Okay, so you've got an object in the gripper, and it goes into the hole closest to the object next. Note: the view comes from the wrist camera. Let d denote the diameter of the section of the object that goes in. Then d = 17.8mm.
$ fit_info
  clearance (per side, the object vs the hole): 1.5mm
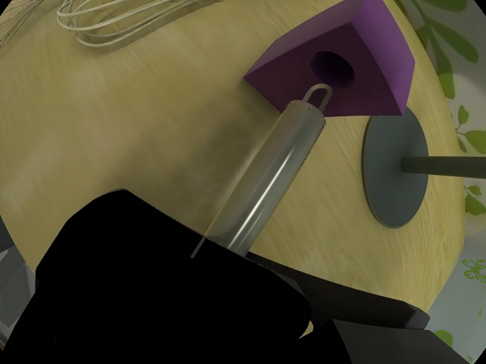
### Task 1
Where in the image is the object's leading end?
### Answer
(324, 84)
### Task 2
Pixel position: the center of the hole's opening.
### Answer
(332, 70)
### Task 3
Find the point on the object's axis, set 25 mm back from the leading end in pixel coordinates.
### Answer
(300, 125)
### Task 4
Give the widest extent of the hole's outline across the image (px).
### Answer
49 px
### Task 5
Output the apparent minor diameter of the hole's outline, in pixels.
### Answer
31 px
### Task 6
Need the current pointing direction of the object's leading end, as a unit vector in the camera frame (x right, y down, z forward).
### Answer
[0.53, -0.84, 0.05]
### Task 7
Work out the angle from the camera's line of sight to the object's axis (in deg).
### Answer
52°
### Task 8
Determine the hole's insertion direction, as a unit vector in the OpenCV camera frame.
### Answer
[0.55, -0.83, 0.06]
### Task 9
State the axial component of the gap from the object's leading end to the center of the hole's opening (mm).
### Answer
3 mm
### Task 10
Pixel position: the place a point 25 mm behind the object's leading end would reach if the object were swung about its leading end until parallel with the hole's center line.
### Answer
(299, 124)
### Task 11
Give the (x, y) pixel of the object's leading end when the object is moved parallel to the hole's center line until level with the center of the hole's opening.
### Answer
(326, 80)
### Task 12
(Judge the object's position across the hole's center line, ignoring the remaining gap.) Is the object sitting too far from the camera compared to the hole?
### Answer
Yes
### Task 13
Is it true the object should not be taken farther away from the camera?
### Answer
Yes
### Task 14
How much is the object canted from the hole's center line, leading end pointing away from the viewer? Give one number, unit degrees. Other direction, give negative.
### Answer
-1
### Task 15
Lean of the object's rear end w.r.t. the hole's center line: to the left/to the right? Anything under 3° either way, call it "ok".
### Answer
ok
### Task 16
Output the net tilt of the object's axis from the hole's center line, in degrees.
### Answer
1°
